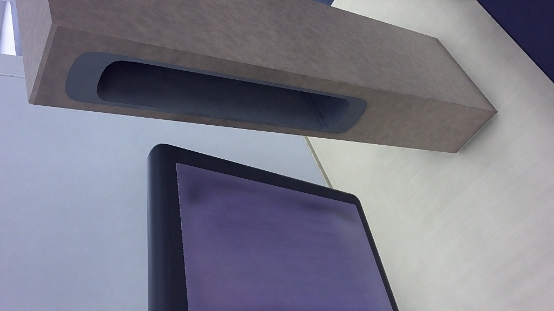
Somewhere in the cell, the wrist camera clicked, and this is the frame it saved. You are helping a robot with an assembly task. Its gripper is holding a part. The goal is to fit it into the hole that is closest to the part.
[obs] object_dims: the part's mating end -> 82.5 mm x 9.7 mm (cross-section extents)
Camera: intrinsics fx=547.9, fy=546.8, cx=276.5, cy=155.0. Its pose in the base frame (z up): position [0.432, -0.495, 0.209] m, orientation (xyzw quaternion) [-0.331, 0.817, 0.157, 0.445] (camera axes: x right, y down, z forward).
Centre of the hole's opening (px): [239, 100]
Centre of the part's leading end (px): [261, 175]
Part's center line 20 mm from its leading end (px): [270, 220]
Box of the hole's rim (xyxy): [97, 63, 346, 127]
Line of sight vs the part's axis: 49°
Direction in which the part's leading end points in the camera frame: [-0.17, -0.72, 0.68]
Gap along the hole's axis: 9.7 mm
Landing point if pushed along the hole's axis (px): [252, 154]
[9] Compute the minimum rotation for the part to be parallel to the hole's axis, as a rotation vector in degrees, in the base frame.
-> [-1, -12, -1]
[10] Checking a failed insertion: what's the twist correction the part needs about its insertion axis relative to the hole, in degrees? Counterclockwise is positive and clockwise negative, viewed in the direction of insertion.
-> 2°
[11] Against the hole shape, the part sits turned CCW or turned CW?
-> CW
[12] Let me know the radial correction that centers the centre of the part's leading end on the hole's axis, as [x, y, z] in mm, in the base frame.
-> [-2.3, -24.6, 16.5]
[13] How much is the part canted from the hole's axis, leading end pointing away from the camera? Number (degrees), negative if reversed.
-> 8
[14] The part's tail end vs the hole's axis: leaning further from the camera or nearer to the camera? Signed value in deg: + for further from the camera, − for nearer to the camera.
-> -8
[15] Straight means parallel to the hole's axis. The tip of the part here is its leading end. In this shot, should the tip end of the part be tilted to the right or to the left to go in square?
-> It should be tilted to the left.
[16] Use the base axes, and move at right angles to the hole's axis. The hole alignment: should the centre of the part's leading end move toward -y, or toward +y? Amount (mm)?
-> 24.6 mm -y
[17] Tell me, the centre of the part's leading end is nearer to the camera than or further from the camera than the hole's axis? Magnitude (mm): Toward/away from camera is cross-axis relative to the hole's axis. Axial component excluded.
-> 29.5 mm further
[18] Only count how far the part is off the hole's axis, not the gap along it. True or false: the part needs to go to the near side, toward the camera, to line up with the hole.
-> True
